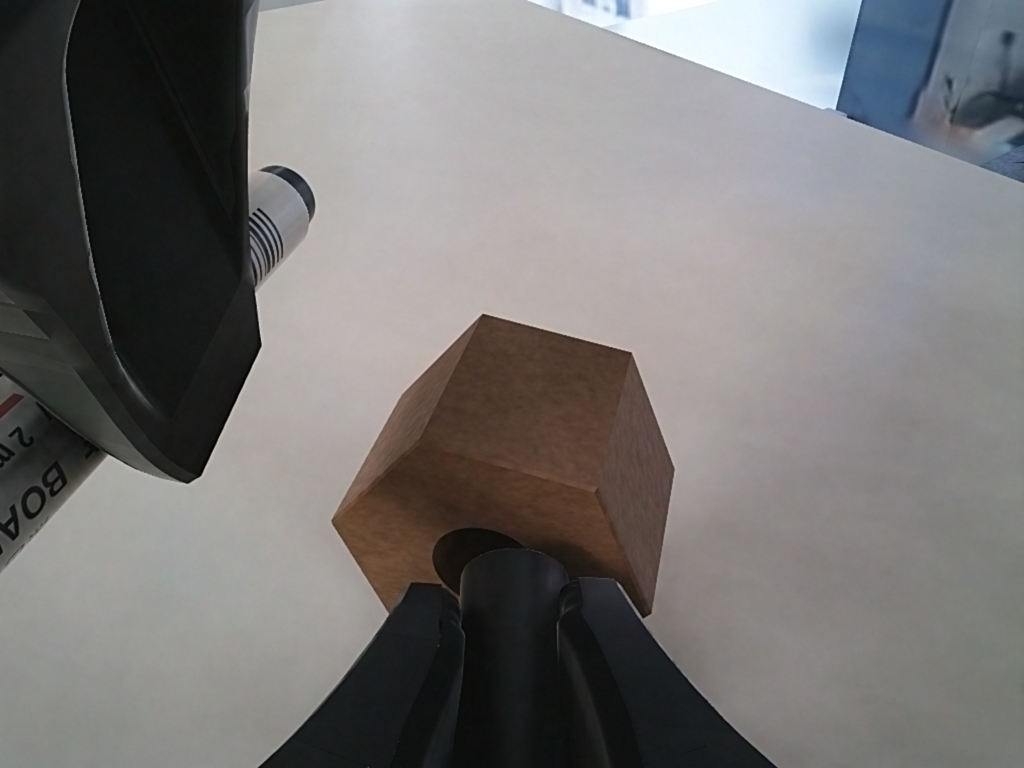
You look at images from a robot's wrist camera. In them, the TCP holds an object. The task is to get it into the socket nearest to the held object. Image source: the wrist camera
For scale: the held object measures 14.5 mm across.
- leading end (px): [514, 578]
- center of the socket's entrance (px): [487, 569]
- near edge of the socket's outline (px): [499, 532]
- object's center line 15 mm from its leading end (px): [513, 682]
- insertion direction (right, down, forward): [0.24, -0.59, 0.77]
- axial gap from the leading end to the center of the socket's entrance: 6 mm
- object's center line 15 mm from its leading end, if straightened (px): [485, 670]
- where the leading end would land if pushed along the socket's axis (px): [525, 546]

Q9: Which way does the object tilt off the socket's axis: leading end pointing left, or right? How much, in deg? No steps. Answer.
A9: 15 degrees left

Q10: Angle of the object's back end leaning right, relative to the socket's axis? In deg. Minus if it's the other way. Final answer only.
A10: +15

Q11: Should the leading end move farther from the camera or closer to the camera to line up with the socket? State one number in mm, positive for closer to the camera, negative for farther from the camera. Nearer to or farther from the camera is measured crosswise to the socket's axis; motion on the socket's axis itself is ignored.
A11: -7

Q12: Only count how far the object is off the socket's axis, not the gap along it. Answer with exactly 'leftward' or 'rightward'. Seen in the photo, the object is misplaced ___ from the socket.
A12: rightward

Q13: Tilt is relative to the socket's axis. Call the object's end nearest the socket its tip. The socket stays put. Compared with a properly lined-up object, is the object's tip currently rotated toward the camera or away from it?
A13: The tip is rotated 5° toward the camera.

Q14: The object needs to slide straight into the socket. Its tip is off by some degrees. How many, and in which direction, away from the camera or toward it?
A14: 5 degrees, toward the camera.
